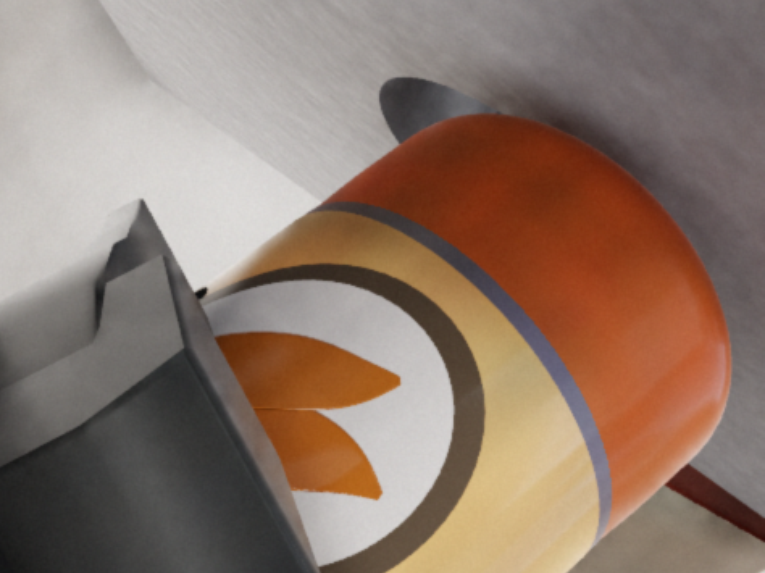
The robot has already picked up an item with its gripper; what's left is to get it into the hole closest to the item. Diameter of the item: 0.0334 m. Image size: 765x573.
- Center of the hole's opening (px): [526, 205]
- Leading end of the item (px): [572, 273]
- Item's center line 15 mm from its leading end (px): [443, 377]
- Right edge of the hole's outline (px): [681, 326]
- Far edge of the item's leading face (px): [497, 339]
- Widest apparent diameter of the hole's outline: 384 px
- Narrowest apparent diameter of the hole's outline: 110 px
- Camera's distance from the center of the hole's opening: 13.0 cm
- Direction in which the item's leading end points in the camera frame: [0.77, -0.55, 0.33]
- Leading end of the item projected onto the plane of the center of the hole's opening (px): [621, 216]
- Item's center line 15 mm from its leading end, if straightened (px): [452, 414]
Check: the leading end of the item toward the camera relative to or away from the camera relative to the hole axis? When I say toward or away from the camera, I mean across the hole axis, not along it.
Toward
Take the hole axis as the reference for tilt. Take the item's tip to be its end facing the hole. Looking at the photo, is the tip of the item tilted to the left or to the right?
To the right.
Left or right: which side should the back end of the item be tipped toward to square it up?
Right
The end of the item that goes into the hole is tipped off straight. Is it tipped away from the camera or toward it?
away
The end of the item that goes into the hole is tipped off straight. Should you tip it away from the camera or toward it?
toward
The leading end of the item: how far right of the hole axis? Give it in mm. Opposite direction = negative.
6.7
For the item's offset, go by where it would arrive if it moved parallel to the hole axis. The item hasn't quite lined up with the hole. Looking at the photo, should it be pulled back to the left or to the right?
It should be pulled back to the left.
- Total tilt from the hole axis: 22 degrees
